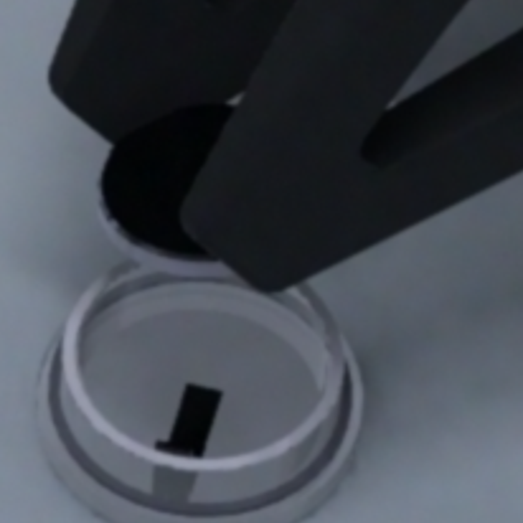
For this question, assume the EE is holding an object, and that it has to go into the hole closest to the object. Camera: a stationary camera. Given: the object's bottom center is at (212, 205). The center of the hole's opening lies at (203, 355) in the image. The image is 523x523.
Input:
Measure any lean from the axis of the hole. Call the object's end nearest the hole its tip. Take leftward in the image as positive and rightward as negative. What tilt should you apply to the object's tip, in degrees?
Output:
6°

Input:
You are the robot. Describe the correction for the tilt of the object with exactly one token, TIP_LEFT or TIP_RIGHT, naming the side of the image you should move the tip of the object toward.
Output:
TIP_LEFT

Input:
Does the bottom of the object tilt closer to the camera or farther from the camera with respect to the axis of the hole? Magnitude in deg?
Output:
8 deg closer
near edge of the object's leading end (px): (204, 285)
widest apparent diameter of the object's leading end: 228 px
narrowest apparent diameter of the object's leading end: 157 px
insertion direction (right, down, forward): [-0.05, 0.58, 0.81]
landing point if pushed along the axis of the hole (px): (201, 354)
